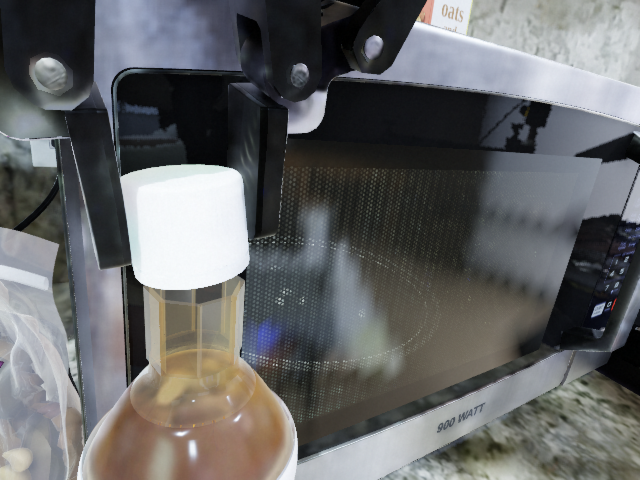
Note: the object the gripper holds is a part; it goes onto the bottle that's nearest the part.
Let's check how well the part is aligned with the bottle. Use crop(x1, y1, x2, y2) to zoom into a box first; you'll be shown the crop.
crop(80, 130, 300, 350)
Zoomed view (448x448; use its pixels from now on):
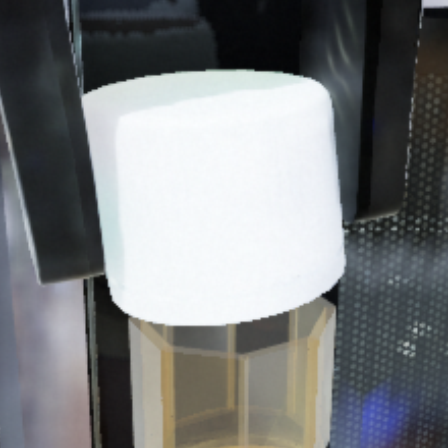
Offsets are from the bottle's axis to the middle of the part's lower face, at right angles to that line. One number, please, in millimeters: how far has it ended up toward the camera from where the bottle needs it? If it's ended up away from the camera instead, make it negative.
-3.9 mm
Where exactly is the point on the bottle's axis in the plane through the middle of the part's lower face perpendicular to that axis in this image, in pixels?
(236, 284)
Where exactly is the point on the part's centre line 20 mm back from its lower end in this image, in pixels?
(215, 126)
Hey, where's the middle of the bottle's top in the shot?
(236, 311)
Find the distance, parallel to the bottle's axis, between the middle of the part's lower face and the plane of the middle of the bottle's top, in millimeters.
3.9 mm
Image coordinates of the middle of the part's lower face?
(232, 272)
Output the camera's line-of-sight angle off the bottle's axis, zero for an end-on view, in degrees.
64.3 degrees
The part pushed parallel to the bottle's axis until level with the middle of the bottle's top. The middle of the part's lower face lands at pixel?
(232, 299)
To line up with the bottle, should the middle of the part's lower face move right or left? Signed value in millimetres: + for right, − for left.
0.5
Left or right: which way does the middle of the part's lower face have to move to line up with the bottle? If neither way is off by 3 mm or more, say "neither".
neither
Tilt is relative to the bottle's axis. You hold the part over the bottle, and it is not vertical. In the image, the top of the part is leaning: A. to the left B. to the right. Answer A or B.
A
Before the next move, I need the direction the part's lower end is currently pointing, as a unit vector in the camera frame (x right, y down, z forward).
[-0.01, 0.94, 0.35]
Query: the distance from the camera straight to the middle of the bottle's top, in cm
11.0 cm
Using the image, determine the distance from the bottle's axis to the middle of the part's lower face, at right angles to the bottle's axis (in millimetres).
4.0 mm
